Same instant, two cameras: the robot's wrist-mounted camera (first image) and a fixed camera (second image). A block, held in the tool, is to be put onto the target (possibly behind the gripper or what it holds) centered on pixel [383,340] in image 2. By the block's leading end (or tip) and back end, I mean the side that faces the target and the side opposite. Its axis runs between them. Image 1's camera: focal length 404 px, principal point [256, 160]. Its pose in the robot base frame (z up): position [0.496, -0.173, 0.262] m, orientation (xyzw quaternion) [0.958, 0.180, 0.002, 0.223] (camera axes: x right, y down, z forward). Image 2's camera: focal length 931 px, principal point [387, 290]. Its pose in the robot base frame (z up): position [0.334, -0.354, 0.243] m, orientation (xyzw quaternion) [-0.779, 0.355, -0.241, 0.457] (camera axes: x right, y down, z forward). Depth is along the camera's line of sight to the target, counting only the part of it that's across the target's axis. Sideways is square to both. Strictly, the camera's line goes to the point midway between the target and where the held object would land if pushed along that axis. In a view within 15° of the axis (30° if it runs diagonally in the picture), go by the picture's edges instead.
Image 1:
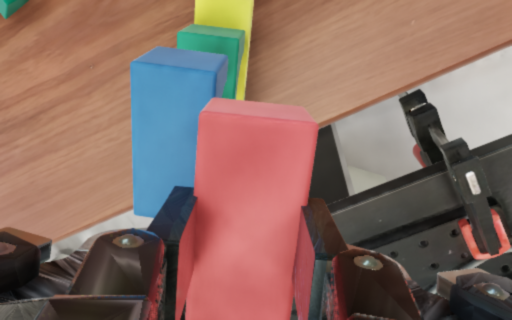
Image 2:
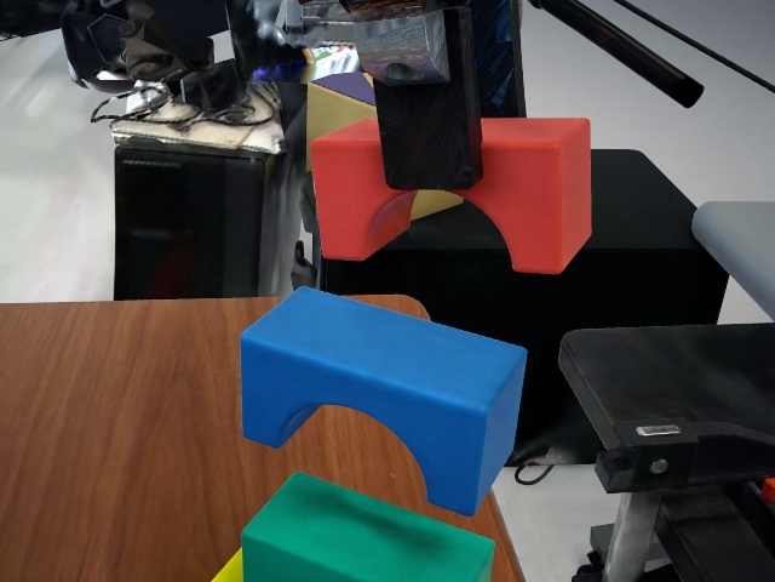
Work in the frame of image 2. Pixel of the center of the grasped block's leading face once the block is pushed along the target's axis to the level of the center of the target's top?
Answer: [452, 292]

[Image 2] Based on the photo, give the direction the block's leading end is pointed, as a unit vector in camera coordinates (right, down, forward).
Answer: [0.08, 0.94, 0.34]

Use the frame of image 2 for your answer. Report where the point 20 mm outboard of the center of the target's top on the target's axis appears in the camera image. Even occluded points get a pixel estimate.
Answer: [388, 261]

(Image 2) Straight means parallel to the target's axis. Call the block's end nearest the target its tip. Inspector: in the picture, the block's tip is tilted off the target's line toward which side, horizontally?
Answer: Right

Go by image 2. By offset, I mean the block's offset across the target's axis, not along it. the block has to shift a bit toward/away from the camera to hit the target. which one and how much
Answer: toward, 25.7 mm

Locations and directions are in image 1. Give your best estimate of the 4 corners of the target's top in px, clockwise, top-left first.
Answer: [128, 60], [217, 72], [206, 227], [132, 216]

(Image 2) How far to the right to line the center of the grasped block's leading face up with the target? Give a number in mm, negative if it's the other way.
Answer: -15.4

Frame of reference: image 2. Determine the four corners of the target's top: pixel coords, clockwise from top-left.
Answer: [236, 333], [300, 282], [530, 346], [486, 410]

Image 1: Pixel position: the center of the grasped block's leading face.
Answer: [248, 192]

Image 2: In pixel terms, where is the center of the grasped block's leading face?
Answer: [456, 248]

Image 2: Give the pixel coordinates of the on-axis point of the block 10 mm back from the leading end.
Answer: [454, 209]

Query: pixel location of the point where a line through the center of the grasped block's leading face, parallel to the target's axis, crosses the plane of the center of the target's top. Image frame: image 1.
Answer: [251, 174]

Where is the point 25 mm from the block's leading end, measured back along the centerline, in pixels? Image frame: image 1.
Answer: [247, 224]

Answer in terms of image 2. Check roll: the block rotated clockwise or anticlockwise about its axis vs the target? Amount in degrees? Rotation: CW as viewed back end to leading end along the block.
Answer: Anticlockwise, 1 deg

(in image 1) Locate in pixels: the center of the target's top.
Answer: [170, 151]

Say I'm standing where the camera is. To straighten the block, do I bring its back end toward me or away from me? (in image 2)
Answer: Toward

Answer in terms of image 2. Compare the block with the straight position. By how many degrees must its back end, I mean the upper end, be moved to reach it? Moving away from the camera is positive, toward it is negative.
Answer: -7°

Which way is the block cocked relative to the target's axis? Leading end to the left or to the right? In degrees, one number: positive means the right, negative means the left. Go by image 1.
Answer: -1
